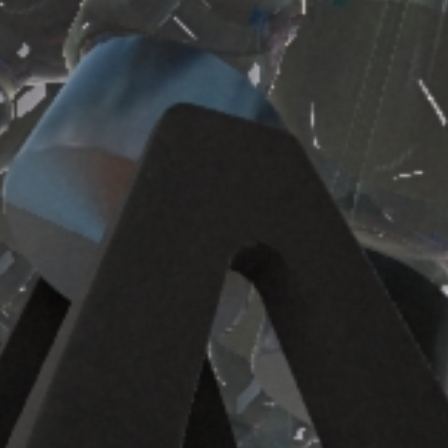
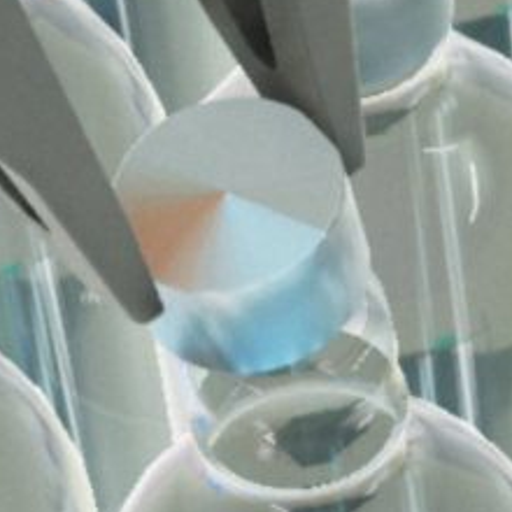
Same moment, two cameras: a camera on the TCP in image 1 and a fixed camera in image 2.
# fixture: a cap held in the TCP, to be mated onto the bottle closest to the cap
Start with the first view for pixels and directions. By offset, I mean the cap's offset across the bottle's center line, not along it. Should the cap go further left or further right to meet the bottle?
left
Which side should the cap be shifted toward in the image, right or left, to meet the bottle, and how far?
Left, 4.5 mm
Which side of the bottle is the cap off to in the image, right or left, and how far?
Right, 4.5 mm
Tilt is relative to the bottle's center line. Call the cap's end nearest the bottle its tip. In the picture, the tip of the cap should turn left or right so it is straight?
left
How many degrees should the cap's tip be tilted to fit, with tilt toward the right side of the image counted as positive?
-4°
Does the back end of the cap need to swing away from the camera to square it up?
Yes
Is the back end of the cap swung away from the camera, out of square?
No
